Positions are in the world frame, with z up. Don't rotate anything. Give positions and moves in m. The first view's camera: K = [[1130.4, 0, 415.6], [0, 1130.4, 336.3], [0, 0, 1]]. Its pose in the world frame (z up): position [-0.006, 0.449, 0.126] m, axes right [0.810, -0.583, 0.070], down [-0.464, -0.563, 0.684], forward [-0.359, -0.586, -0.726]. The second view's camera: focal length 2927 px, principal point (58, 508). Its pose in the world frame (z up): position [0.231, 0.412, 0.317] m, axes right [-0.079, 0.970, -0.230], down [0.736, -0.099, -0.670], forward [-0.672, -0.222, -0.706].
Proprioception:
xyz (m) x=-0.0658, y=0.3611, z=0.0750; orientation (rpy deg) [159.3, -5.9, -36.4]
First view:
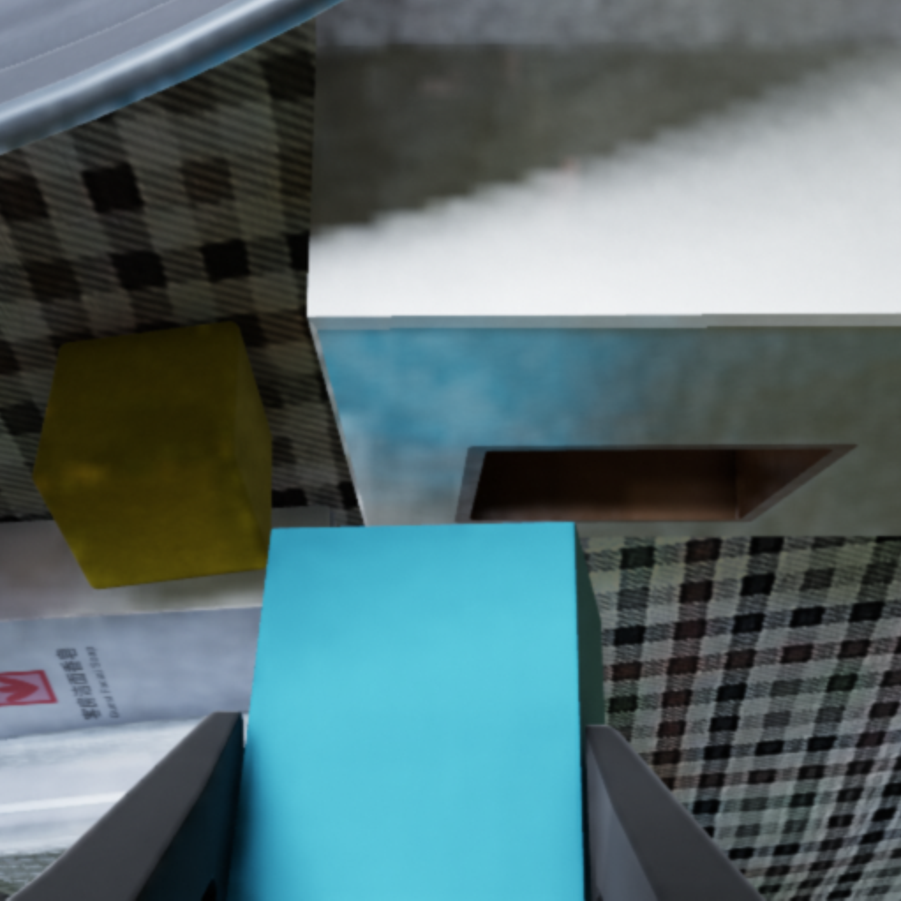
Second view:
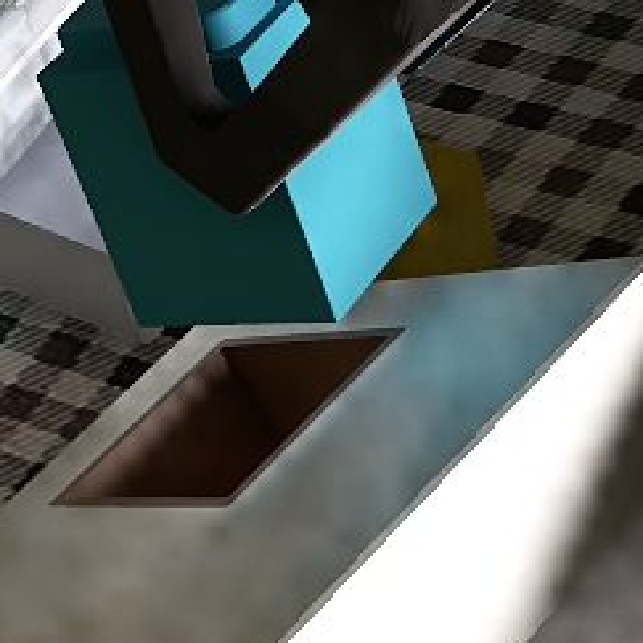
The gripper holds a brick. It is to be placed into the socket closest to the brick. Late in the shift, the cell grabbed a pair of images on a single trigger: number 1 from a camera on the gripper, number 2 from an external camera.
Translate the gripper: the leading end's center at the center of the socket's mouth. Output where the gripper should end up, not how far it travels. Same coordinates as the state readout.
x=-0.0459, y=0.3515, z=0.0671
